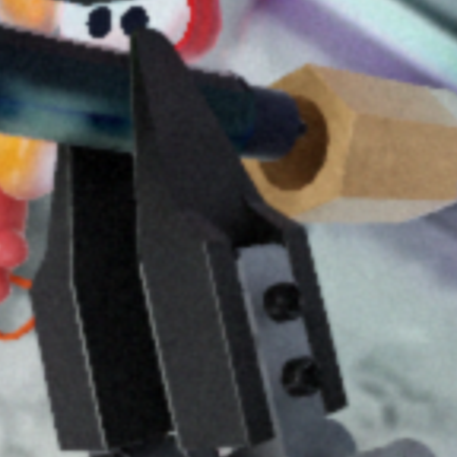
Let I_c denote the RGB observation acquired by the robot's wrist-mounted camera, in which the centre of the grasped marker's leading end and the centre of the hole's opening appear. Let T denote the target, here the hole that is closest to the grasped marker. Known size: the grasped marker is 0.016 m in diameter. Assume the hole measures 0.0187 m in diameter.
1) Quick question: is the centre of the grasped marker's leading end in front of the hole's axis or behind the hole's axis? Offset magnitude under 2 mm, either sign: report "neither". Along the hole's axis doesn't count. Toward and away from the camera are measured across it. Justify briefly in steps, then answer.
Leading end at (304, 129), hole at (291, 143)
Gap along the axis ≈ 2.1 mm
Pushed straight in, it lands at (311, 130)
Its miss has a component of 18.3 px toward the viewer
Scale that way ≈ 3.95 px/mm
Offset = 18.3 / 3.95 = 4.6 mm
Answer: in front
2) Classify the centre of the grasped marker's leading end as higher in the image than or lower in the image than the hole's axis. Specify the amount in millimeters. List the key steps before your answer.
Leading end at (304, 129), hole at (291, 143)
Gap along the axis ≈ 2.1 mm
Pushed straight in, it lands at (311, 130)
Its miss has a component of 14.6 px toward the top of the picture
Scale that way ≈ 5.31 px/mm
Offset = 14.6 / 5.31 = 2.7 mm
Answer: 2.7 mm higher
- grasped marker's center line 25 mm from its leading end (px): (205, 114)
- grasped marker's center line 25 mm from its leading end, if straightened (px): (203, 116)
